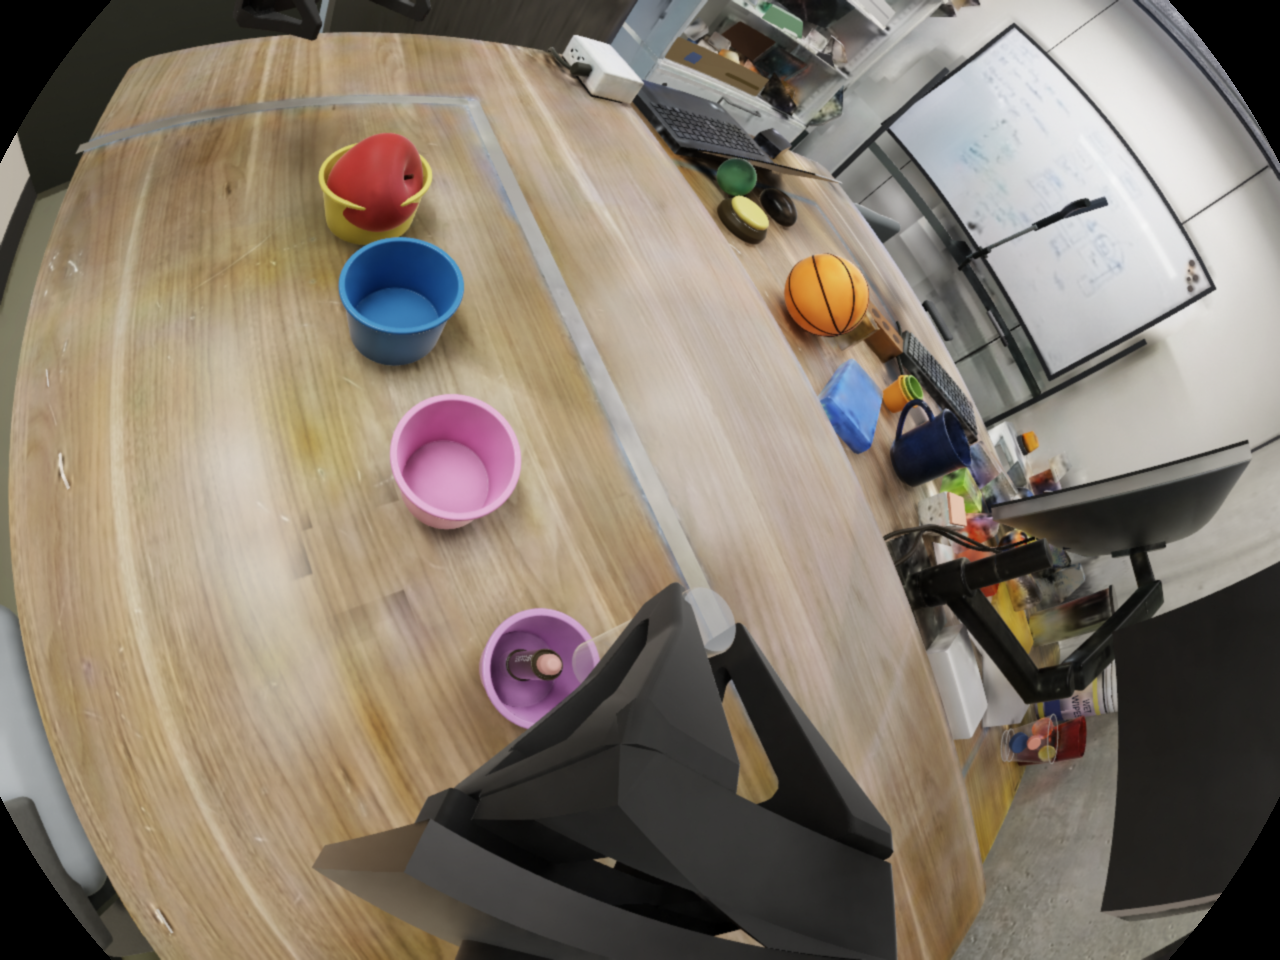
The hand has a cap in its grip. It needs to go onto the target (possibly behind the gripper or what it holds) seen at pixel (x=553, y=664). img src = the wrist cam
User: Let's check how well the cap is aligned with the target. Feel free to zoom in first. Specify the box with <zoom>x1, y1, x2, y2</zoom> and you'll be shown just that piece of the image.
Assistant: <zoom>500, 610, 640, 750</zoom>
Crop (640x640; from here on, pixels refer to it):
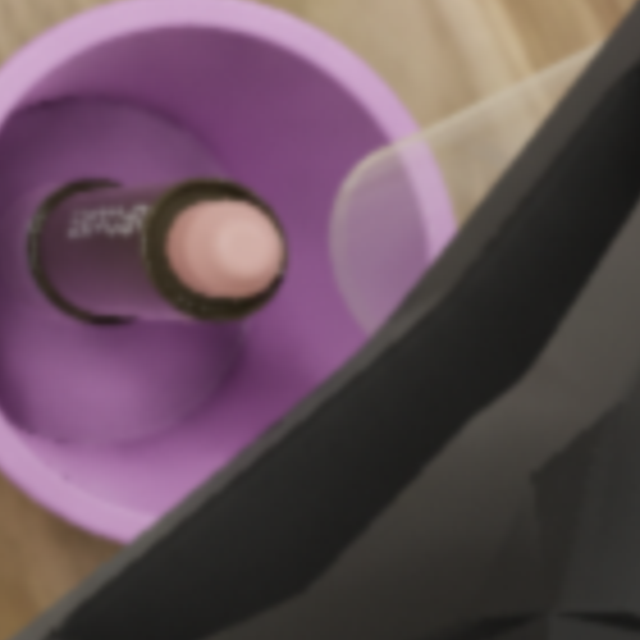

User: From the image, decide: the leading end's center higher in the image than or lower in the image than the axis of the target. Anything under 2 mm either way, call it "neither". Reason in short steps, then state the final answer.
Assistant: Leading end at [445, 259], target at [246, 248]
Gap along the axis ≈ 53.5 mm
Pushed straight on, it lands at [219, 261]
Its miss has a component of 13.1 px toward the bottom of the picture
Scale that way ≈ 9.96 px/mm
Offset = 13.1 / 9.96 = 1.3 mm
Answer: neither

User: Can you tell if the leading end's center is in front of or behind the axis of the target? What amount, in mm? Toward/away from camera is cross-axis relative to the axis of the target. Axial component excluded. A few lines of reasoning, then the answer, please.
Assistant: Leading end at [445, 259], target at [246, 248]
Gap along the axis ≈ 53.5 mm
Pushed straight on, it lands at [219, 261]
Its miss has a component of 28.1 px toward the viewer
Scale that way ≈ 9.57 px/mm
Offset = 28.1 / 9.57 = 2.9 mm
Answer: In front, 2.9 mm

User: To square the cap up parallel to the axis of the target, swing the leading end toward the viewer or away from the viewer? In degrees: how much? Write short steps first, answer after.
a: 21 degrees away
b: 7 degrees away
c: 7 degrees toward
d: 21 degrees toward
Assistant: Leading end at [445, 259]
10 mm back along its center line: [514, 232]
If it were straight, that would be at [502, 257]
The difference has a component of 15.0 px away from the viewer
At about 12.29 px/mm, that's 15.0 / 12.29 = 1.2 mm
Its back end leans asin(1.2 / 10) = 7° that way, so its leading end points toward the viewer
Answer: b

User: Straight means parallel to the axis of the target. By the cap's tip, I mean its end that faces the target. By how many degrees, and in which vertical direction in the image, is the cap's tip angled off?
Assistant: 10° down

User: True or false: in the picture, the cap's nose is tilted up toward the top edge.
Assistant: False

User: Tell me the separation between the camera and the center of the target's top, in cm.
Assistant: 22.8 cm

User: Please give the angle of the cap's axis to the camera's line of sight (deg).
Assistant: 33 degrees

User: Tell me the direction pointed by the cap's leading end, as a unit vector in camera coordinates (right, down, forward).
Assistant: [-0.57, 0.48, 0.66]
